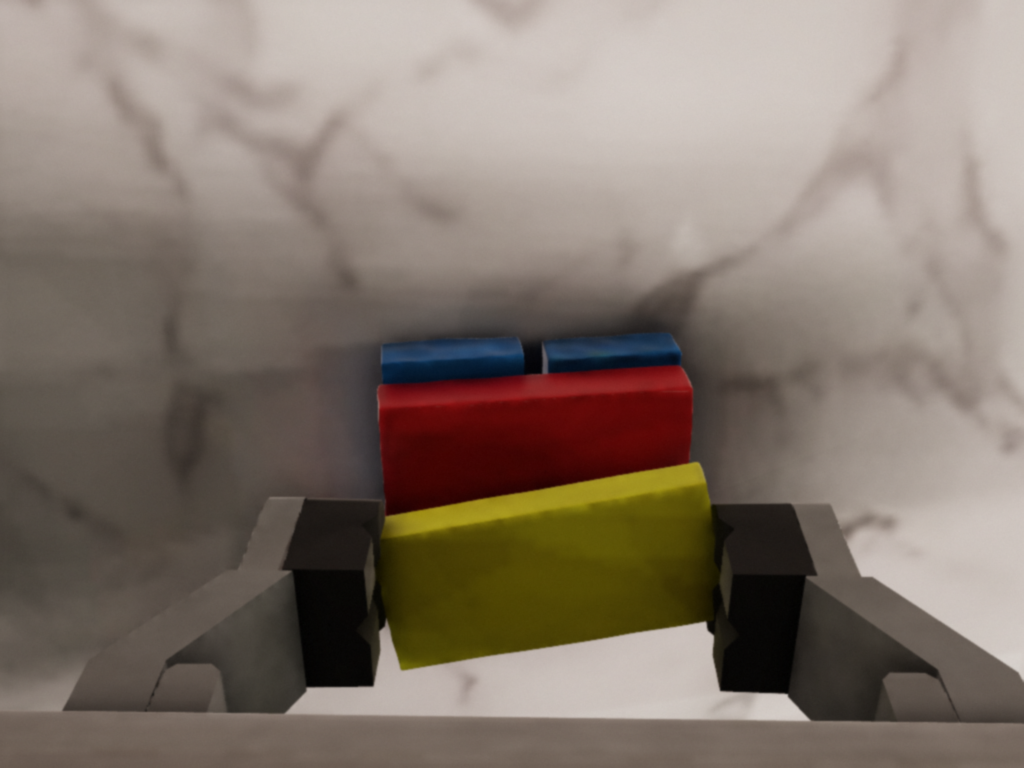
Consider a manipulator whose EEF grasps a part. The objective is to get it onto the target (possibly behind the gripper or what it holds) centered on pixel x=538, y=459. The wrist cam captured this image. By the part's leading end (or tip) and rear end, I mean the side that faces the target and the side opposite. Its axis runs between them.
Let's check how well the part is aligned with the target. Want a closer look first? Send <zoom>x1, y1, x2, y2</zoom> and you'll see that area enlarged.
<zoom>290, 138, 920, 768</zoom>
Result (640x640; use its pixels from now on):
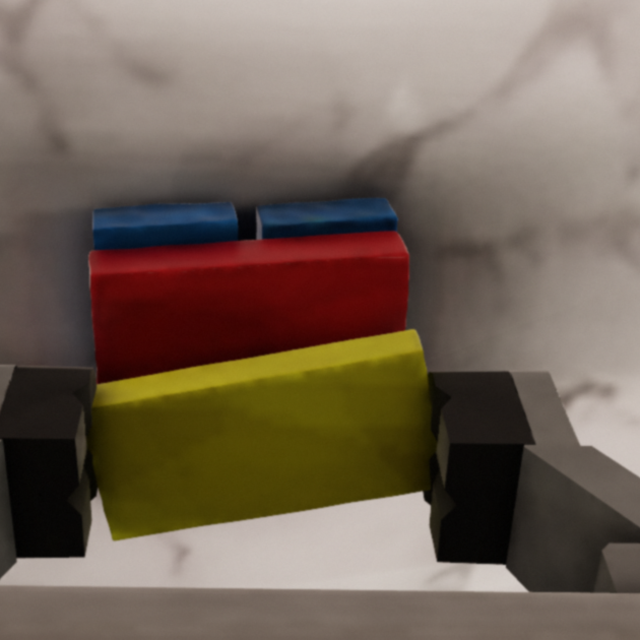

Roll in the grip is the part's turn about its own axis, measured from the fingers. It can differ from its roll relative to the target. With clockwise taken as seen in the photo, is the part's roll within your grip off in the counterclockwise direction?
Yes

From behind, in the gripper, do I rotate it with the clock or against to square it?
with

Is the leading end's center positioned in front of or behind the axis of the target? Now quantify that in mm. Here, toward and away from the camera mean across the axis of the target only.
behind, 7.2 mm

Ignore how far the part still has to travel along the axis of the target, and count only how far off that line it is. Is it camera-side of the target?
No.

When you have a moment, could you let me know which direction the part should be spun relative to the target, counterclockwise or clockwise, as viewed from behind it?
Clockwise

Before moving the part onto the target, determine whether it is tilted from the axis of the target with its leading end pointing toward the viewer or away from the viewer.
away

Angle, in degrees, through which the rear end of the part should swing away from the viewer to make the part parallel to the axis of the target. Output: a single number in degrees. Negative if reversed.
10

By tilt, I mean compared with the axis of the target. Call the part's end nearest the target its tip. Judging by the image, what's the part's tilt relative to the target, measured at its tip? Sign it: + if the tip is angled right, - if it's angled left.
6°

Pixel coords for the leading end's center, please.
(262, 423)

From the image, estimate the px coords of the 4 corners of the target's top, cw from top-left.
(86, 274), (413, 251), (404, 374), (97, 398)

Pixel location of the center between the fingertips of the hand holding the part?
(260, 406)

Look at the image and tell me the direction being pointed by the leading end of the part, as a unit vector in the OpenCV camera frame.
[0.02, -0.33, 0.94]

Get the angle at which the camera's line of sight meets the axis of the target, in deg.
32°

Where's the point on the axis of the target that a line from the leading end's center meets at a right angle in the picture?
(264, 375)

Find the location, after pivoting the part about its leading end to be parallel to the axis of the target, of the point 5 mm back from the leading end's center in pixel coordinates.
(267, 447)

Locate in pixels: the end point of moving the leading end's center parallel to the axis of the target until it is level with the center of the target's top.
(250, 372)
